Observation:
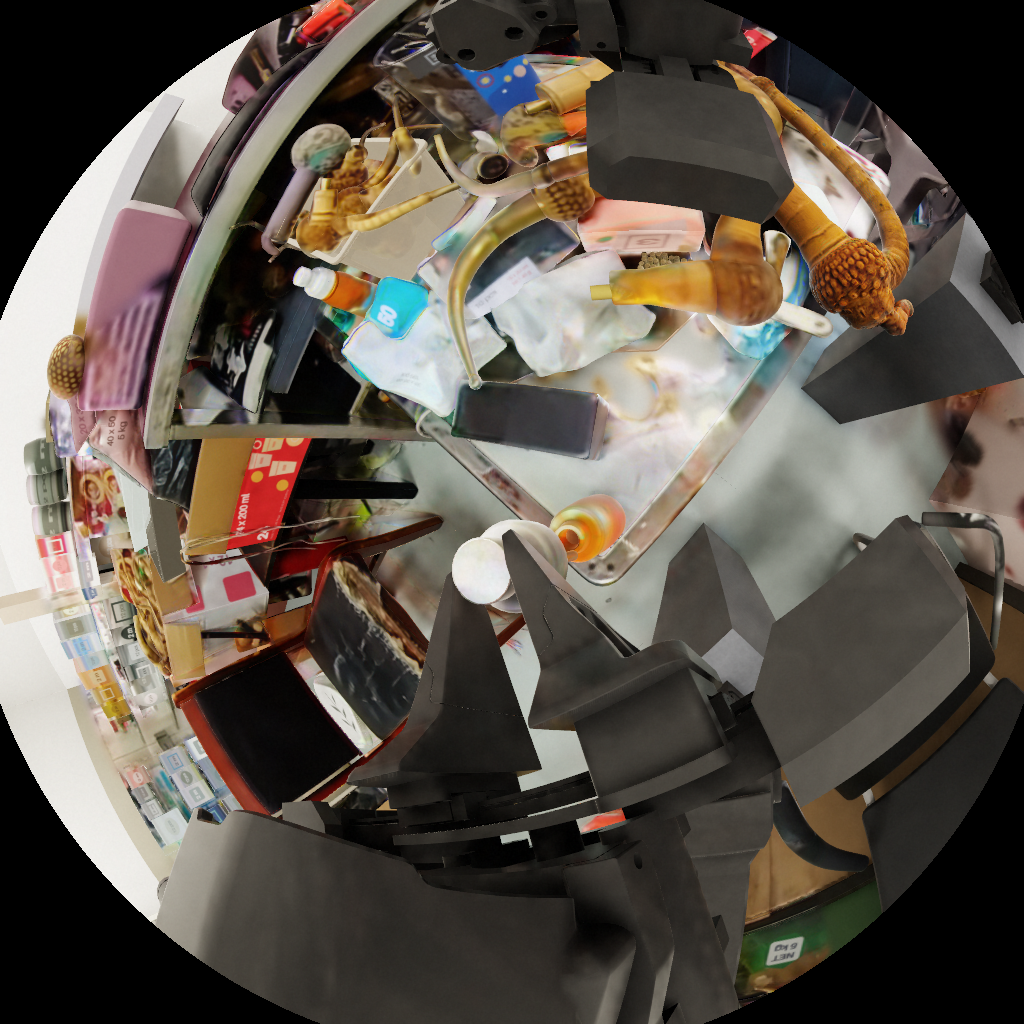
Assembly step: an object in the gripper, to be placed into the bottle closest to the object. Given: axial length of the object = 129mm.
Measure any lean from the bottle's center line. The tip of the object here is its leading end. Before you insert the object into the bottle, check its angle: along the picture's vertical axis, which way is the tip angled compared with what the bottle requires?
Down

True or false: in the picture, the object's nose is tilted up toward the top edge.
False

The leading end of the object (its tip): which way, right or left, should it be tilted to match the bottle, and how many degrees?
Right, 2°

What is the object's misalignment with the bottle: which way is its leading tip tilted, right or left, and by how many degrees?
Left, 2 degrees

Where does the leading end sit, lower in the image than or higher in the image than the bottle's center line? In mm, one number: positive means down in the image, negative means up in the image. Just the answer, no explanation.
9.0

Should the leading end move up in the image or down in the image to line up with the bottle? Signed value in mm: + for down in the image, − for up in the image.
-9.0

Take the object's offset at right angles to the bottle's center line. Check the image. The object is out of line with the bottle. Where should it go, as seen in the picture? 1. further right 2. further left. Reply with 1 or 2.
2

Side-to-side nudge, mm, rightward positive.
-5.2 mm

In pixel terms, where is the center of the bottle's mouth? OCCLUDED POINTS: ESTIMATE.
[568, 539]

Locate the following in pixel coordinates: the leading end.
[573, 555]

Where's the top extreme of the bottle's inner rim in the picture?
[568, 528]

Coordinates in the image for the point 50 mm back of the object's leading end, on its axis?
[549, 559]

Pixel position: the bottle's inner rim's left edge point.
[557, 539]

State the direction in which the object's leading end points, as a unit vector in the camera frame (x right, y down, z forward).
[0.40, 0.07, 0.91]

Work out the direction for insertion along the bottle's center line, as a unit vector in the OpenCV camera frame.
[0.44, -0.12, 0.89]

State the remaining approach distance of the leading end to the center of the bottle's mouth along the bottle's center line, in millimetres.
4.3 mm

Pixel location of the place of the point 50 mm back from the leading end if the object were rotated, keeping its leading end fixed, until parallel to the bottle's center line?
[545, 576]

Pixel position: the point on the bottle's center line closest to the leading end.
[566, 541]

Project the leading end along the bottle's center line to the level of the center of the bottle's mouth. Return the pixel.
[575, 553]
